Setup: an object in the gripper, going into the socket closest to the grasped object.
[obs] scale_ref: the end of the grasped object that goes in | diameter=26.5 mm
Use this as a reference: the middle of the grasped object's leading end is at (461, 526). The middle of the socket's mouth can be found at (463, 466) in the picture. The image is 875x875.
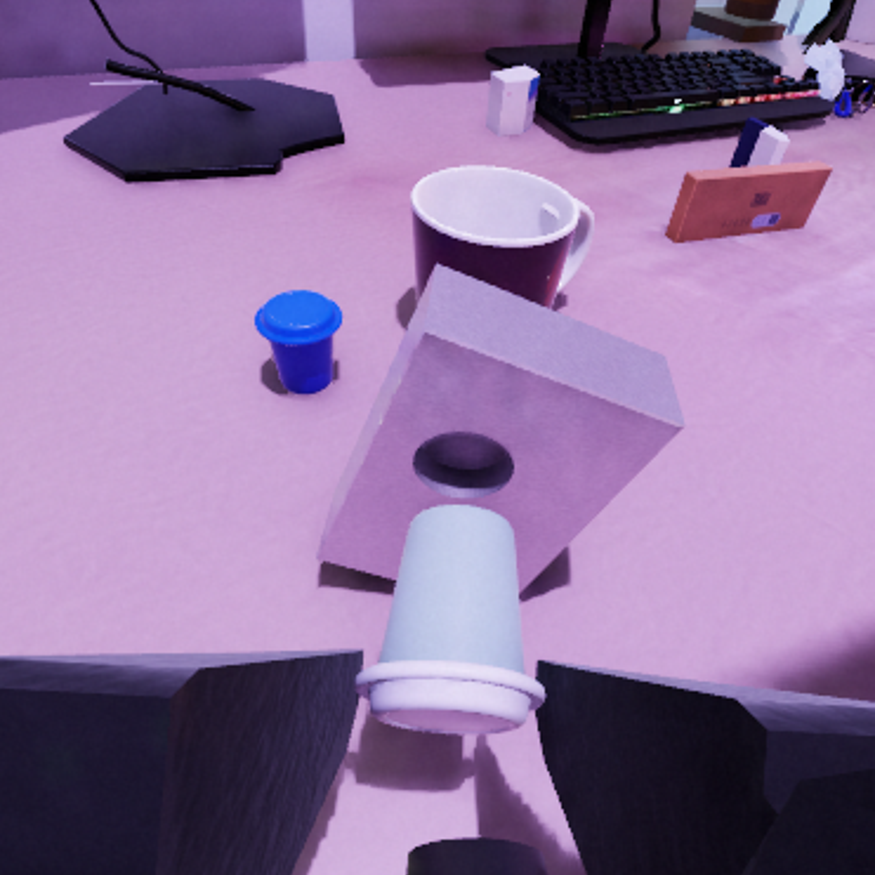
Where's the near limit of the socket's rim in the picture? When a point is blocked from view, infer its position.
(466, 431)

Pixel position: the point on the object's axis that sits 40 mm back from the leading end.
(448, 713)

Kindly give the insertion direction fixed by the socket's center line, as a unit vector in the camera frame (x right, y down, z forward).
[0.05, -0.67, 0.74]

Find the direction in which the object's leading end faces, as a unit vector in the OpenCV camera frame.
[0.05, -0.79, 0.61]

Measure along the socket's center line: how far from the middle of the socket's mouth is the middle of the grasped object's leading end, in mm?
22.2 mm

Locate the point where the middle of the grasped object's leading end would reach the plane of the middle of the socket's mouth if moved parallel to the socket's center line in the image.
(467, 456)

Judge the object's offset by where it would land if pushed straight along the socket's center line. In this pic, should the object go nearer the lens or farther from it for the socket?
Farther

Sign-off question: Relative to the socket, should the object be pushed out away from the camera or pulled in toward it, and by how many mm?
Out away from the camera, 4.5 mm

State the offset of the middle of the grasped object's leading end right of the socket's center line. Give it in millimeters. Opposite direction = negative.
0.9

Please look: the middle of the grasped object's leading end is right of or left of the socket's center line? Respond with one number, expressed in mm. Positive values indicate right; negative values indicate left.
0.9

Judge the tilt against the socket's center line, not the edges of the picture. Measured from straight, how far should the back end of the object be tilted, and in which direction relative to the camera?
10°, toward the camera

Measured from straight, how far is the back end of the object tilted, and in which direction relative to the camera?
10°, away from the camera
